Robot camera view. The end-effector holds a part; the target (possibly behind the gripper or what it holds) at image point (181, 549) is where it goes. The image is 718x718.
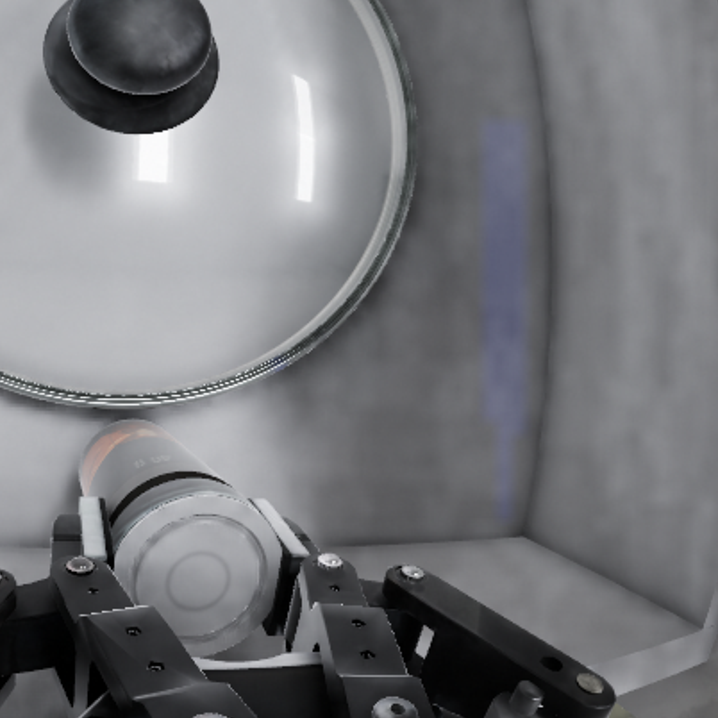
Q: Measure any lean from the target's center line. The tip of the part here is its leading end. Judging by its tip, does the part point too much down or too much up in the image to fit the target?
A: up
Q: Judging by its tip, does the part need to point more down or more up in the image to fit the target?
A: down
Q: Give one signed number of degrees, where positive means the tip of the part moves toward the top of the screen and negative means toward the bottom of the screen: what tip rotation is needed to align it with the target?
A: -3.0
